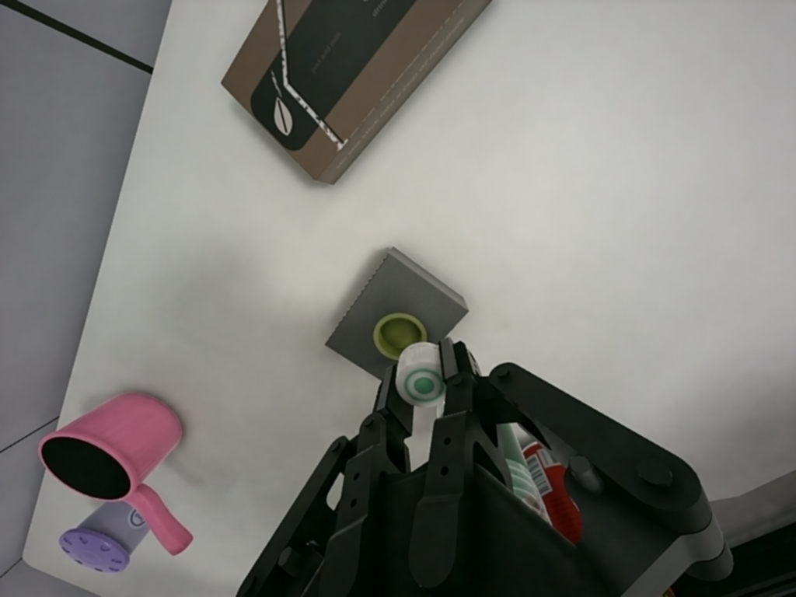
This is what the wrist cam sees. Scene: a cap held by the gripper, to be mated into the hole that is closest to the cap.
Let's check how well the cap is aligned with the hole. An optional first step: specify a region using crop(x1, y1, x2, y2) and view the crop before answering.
crop(330, 230, 510, 410)
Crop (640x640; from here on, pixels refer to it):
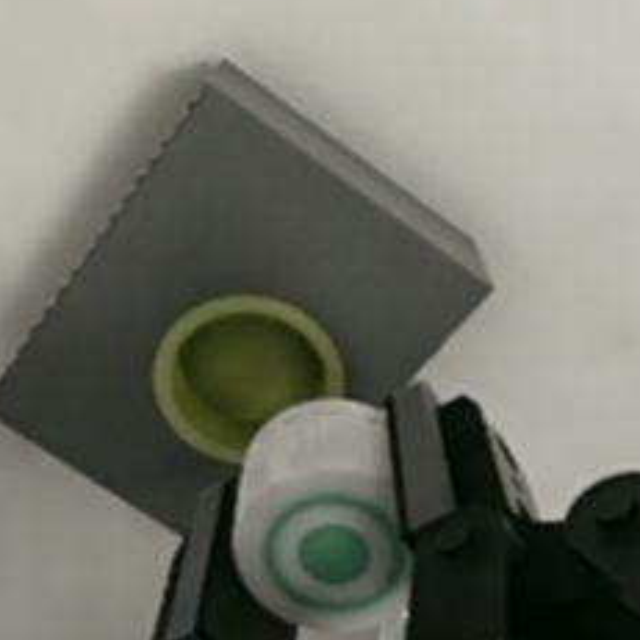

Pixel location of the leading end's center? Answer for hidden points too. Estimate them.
[333, 478]

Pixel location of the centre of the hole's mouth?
[247, 383]

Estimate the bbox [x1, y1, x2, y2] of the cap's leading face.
[243, 398, 424, 552]

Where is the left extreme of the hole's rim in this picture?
[169, 377]

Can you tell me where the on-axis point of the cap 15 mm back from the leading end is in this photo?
[333, 535]

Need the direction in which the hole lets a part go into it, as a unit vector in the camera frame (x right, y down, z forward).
[0.08, -0.35, 0.93]

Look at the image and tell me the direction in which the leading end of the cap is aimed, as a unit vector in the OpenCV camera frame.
[0.09, -0.34, 0.94]

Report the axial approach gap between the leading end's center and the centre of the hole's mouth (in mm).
35 mm

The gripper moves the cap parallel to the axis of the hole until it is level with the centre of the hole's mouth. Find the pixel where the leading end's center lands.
[331, 375]

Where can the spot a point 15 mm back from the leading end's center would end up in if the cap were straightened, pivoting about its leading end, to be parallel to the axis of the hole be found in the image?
[334, 536]

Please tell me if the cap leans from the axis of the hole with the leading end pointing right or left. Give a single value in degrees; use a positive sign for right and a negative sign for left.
0

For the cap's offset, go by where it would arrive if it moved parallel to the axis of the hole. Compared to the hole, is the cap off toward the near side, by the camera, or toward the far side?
Toward the near side, 3 mm.

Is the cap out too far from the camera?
No
